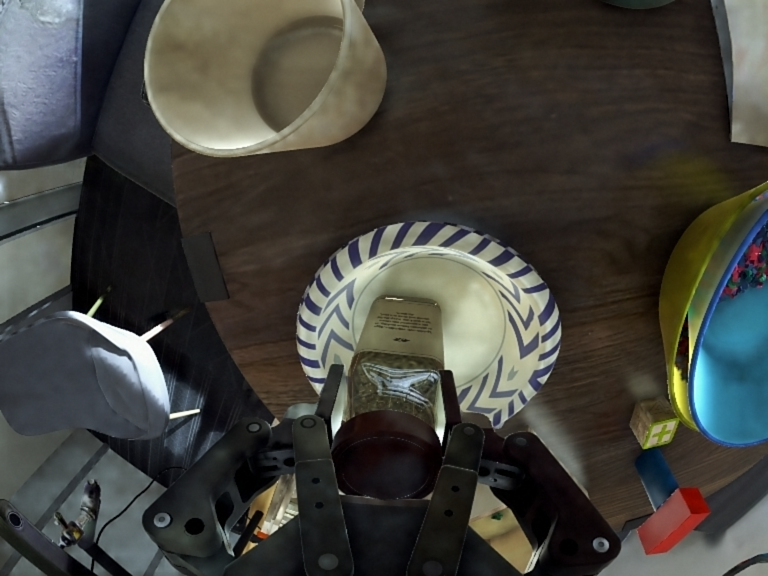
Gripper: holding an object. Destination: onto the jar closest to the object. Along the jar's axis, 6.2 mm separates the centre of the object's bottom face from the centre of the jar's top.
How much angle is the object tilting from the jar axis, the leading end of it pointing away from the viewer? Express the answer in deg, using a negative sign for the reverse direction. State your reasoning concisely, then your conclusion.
Leading end at (386, 451)
10 mm back along its center line: (385, 469)
If it were straight, that would be at (383, 470)
The difference has a component of 1.1 px toward the viewer
At about 1.64 px/mm, that's 1.1 / 1.64 = 0.7 mm
Its back end leans asin(0.7 / 10) = 4° that way, so its leading end points away from the viewer
Answer: 4
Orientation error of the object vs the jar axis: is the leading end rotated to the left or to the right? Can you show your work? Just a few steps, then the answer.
Leading end at (386, 451)
10 mm back along its center line: (385, 469)
If it were straight, that would be at (383, 470)
The difference has a component of 1.8 px to the right
At about 2.7 px/mm, that's 1.8 / 2.7 = 0.7 mm
Its back end leans asin(0.7 / 10) = 4° that way, so its leading end points to the left
Answer: left
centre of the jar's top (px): (387, 440)
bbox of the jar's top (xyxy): [342, 407, 433, 469]
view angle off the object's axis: 44°
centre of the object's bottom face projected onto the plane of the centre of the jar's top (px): (388, 440)
